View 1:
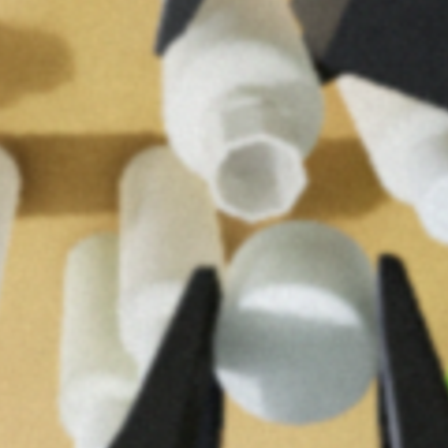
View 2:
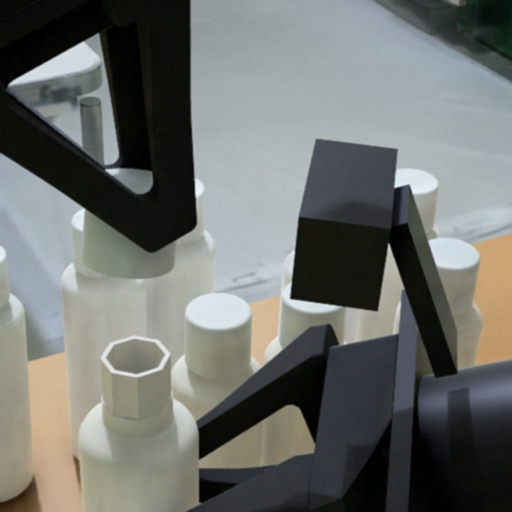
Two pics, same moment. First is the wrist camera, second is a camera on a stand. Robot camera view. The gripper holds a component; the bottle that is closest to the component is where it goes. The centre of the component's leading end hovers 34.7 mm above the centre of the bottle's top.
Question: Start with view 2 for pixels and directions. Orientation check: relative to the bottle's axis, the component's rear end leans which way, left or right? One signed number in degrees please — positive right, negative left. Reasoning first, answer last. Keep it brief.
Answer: Leading end at (127, 262)
20 mm back along its center line: (133, 191)
If it were straight, that would be at (125, 197)
The difference has a component of 8.2 px right
At about 3.84 px/mm, that's 8.2 / 3.84 = 2.1 mm
Its rear end leans asin(2.1 / 20) = 6° that way, so its leading end points left
So: 6
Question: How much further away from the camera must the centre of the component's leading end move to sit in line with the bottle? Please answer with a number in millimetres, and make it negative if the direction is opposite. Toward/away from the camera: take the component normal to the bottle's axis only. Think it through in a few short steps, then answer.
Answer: View 2: leading end at (127, 262), bottle at (135, 356)
View 1: leading end at (301, 288), bottle at (257, 178)
Let g be the gap along the axis, d the offset away from view 2's camera, and s the offset to the right in view 2
s ≈ -1.3 mm
In view 2 it looks 25.2 mm out along the axis: 0.8 g + 0.61 d = 25.2
In view 1 it looks 3.3 mm across the axis (right is positive): -0.95 d + 0.33 s = 3.3
Solving: g = 34.5 mm, d = -3.9 mm
So: 3.9
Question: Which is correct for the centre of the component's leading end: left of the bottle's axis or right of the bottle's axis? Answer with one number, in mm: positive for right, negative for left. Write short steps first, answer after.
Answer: Leading end at (127, 262), bottle at (135, 356)
Gap along the axis ≈ 34.7 mm
Pushed straight on, it lands at (131, 364)
Its miss has a component of 4.7 px left
Scale that way ≈ 3.51 px/mm
Offset = 4.7 / 3.51 = 1.3 mm
So: -1.3
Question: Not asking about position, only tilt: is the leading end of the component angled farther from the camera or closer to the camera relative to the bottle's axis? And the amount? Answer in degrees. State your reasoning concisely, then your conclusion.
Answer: Leading end at (127, 262)
20 mm back along its center line: (133, 191)
If it were straight, that would be at (125, 197)
The difference has a component of 7.6 px farther from the camera
At about 1.87 px/mm, that's 7.6 / 1.87 = 4.1 mm
Its rear end leans asin(4.1 / 20) = 12° that way, so its leading end points closer to the camera
So: Closer, 12 degrees
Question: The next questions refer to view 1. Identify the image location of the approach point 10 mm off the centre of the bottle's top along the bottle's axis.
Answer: (263, 204)
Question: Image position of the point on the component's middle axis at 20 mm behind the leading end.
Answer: (296, 350)
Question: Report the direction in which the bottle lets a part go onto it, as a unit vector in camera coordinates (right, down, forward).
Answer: [-0.14, -0.49, 0.86]
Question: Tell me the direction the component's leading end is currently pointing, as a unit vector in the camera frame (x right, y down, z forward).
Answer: [0.04, -0.37, 0.93]
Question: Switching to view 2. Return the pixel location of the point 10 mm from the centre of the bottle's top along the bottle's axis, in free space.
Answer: (134, 327)
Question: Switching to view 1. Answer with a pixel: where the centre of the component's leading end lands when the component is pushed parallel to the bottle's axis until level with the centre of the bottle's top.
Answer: (276, 186)
